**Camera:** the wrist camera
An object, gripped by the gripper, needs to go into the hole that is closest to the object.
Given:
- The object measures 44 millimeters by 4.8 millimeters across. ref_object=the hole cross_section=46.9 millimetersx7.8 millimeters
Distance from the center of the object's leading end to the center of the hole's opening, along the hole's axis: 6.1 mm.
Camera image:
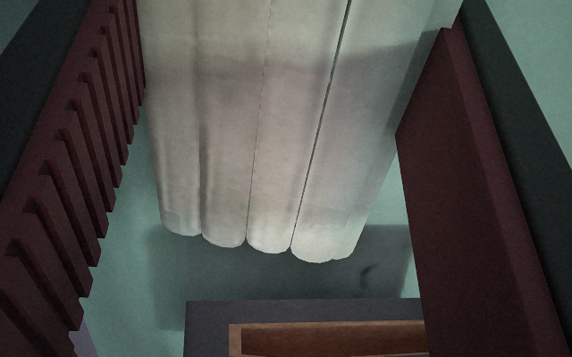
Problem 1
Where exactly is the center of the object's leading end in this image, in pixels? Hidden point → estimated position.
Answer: (254, 244)
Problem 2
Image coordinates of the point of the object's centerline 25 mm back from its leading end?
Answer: (263, 178)
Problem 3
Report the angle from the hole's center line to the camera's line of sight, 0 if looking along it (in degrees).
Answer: 27
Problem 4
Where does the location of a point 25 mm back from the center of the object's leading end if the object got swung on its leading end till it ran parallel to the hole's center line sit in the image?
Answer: (265, 173)
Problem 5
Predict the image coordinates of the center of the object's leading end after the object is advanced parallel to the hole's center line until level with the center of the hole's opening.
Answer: (252, 258)
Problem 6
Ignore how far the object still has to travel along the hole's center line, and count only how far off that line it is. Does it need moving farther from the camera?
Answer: No.
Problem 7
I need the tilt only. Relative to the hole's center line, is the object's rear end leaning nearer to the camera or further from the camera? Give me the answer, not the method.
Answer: Nearer
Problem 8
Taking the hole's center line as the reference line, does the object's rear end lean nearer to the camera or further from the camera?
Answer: Nearer
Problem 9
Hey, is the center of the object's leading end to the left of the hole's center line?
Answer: Yes
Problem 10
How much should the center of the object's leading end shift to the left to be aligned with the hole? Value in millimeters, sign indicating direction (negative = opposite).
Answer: -26
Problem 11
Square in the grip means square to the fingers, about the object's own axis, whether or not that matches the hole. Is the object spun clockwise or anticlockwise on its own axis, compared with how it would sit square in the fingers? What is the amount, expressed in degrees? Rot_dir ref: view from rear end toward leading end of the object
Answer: 8° clockwise
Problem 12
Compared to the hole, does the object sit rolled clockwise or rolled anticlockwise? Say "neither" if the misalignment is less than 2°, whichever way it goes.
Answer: Clockwise
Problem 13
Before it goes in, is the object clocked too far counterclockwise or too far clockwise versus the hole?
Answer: clockwise
